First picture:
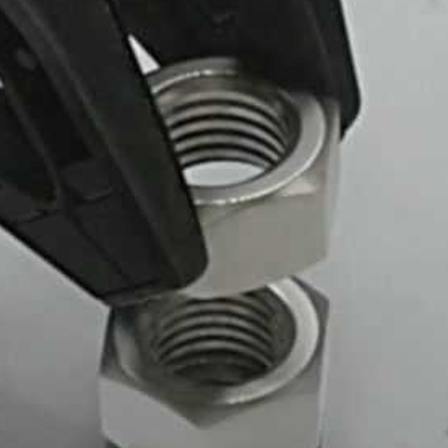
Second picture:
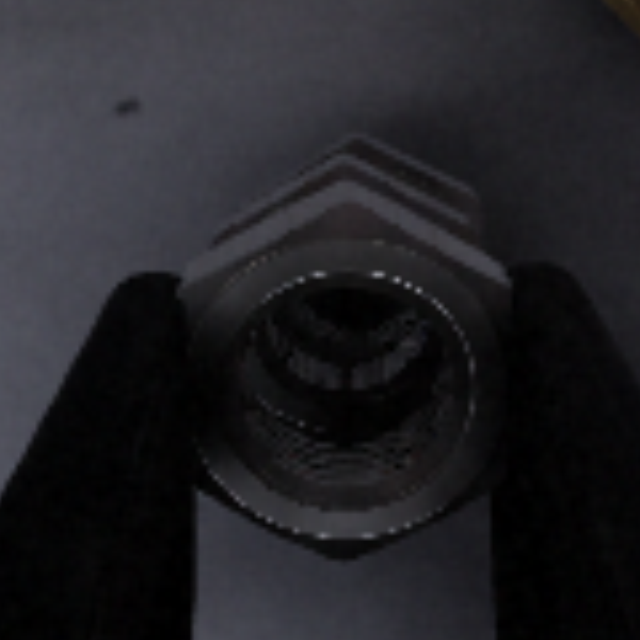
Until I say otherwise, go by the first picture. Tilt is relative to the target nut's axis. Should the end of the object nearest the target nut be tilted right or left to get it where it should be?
left
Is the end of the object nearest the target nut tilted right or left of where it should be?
right
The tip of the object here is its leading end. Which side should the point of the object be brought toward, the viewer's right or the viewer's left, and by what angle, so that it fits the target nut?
The viewer's left, 3°
